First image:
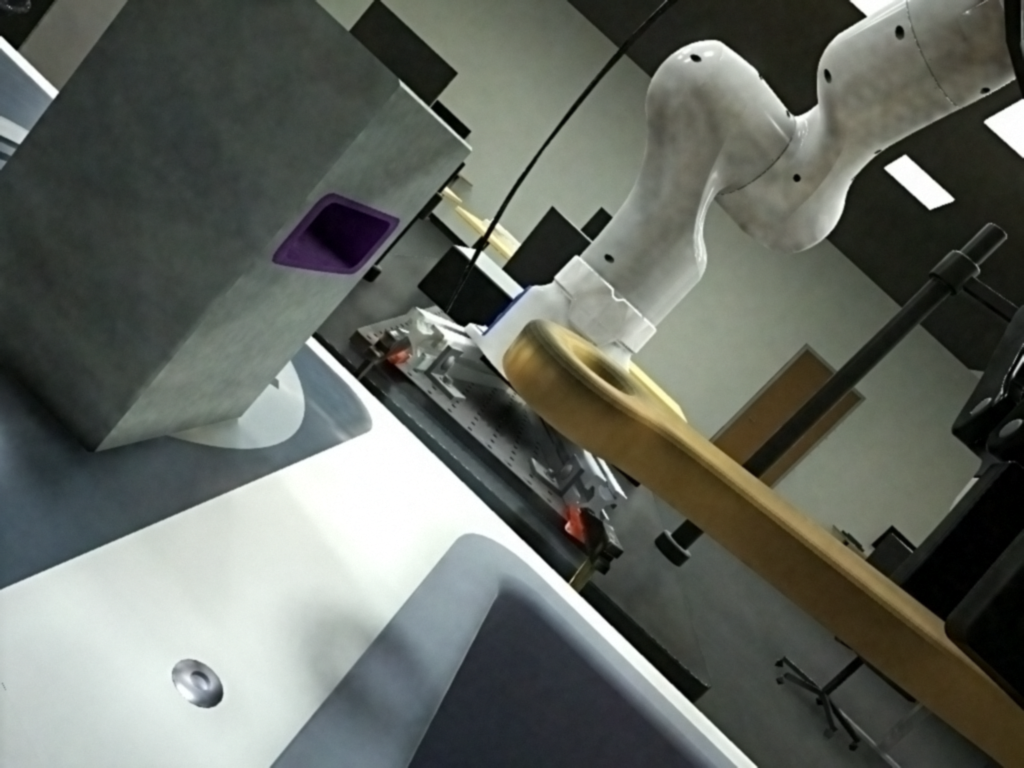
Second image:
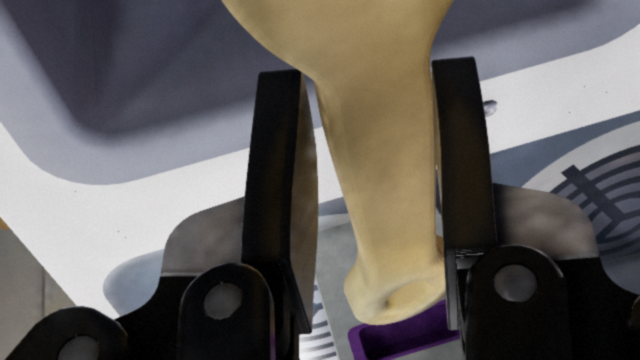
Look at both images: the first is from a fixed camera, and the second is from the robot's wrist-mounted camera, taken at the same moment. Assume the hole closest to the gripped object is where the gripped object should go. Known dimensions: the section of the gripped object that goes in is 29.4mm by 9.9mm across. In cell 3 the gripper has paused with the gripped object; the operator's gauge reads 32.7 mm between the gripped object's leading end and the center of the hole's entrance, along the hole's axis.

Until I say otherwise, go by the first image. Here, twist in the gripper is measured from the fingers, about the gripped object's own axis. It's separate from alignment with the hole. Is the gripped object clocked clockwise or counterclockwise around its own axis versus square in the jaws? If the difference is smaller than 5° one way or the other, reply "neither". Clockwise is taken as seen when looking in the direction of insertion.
counterclockwise
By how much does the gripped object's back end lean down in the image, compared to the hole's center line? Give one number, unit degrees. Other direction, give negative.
-5
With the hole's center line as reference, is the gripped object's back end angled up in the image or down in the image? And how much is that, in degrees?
5° up
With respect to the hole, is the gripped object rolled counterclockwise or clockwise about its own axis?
counterclockwise
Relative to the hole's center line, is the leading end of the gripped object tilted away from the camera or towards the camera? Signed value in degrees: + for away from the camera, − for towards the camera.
-1
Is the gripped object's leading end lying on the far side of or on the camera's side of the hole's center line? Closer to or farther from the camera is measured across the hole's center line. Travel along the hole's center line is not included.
far side
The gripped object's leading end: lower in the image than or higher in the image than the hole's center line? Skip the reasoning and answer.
higher
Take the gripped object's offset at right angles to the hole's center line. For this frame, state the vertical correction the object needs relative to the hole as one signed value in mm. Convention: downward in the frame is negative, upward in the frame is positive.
-8 mm
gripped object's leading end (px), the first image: (516, 336)
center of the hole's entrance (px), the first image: (342, 239)
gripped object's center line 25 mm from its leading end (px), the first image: (633, 431)
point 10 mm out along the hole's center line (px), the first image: (384, 279)
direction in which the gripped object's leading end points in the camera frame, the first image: [-0.77, -0.63, 0.06]
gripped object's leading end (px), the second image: (405, 303)
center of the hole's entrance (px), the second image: (410, 331)
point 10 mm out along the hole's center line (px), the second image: (408, 315)
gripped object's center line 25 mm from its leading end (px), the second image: (399, 260)
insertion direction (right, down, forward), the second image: [0.15, 0.61, 0.78]
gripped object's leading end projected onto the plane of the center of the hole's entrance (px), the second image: (412, 356)
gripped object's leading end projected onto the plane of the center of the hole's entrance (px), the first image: (377, 204)
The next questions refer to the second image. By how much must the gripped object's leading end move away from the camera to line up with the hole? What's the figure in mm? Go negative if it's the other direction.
8
